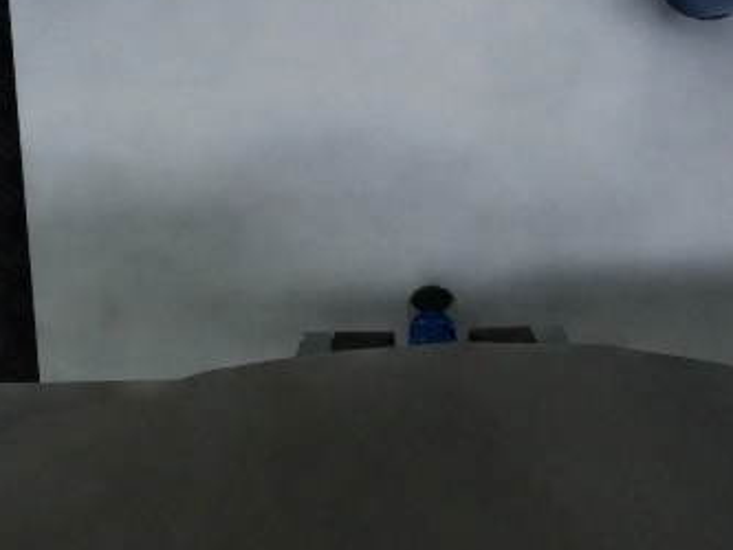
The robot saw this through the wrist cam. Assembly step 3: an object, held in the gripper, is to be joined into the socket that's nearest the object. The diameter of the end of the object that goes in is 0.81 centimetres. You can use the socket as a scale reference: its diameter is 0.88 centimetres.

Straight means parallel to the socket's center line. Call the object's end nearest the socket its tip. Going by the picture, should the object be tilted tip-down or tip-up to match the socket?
tip-down

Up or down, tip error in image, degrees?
Up 11°

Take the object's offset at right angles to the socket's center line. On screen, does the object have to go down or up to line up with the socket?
Up

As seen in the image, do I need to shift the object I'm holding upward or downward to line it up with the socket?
upward

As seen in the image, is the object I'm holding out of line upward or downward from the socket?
downward
